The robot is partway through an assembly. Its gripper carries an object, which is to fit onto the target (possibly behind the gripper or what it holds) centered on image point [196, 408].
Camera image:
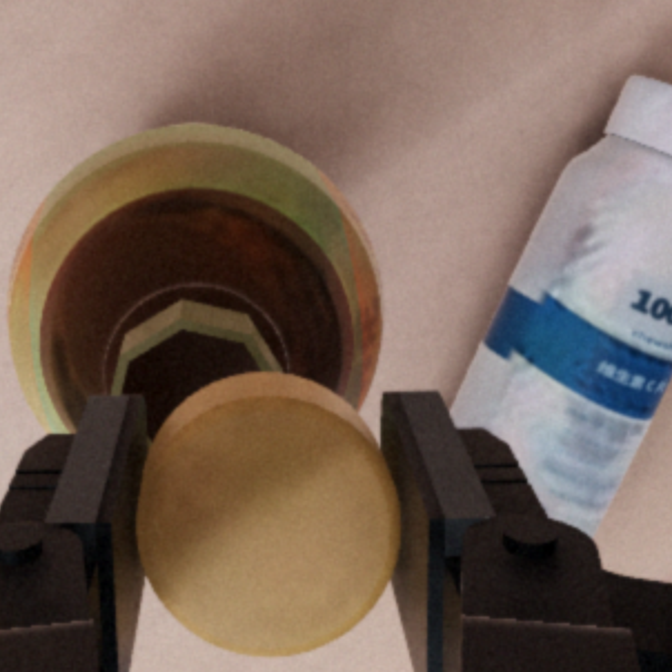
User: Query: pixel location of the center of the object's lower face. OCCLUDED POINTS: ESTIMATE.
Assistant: (264, 491)
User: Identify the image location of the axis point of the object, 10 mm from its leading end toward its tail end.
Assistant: (266, 515)
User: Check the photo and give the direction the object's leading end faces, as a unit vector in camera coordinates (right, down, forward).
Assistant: [0.02, -0.06, 1.00]
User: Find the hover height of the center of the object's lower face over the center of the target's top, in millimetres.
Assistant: 16
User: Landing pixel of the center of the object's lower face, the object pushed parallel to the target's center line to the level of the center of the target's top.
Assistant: (258, 449)
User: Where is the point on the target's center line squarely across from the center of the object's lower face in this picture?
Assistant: (195, 445)
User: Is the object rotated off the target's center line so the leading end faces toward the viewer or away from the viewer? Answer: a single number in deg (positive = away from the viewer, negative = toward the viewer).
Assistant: 5
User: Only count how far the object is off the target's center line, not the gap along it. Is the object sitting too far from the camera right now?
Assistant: Yes
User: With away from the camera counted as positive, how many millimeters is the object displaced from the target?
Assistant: 6 mm
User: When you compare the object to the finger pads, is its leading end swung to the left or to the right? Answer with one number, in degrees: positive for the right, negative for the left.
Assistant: 0
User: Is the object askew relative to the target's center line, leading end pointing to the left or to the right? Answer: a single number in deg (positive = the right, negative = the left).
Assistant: 1
